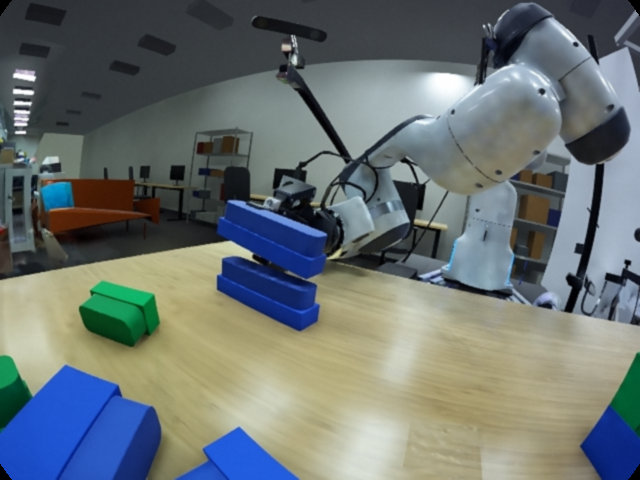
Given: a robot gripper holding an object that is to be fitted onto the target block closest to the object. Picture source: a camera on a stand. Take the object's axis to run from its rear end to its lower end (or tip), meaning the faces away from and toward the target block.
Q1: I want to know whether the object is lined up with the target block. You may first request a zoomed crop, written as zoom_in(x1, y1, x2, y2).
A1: zoom_in(180, 180, 340, 340)
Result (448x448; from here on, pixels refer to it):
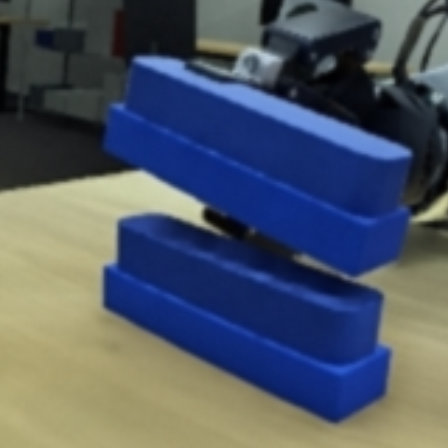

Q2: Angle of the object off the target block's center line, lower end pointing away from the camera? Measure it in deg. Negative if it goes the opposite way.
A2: +6

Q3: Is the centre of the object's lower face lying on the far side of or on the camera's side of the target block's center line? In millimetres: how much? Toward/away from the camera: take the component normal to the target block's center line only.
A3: Unclear from this view: probably between 5 mm to the camera's side and 10 mm to the far side. A closer look or another angle would help.

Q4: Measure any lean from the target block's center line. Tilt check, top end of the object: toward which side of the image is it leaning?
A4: Right

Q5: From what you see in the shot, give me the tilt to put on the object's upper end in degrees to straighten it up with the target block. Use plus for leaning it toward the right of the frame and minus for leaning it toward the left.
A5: -7°

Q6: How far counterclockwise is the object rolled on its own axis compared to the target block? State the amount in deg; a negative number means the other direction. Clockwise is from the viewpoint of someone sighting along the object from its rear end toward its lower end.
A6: +4

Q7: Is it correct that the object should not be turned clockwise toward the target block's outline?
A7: No
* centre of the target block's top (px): (236, 254)
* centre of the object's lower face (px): (237, 200)
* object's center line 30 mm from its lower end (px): (254, 125)
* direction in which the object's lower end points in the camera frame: [-0.26, 0.93, 0.25]
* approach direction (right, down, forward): [-0.13, 0.98, 0.18]
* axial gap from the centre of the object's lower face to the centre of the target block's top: 19 mm
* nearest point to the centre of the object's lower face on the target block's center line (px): (240, 205)
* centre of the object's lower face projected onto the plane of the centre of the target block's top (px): (233, 249)
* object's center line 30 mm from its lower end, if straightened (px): (244, 122)
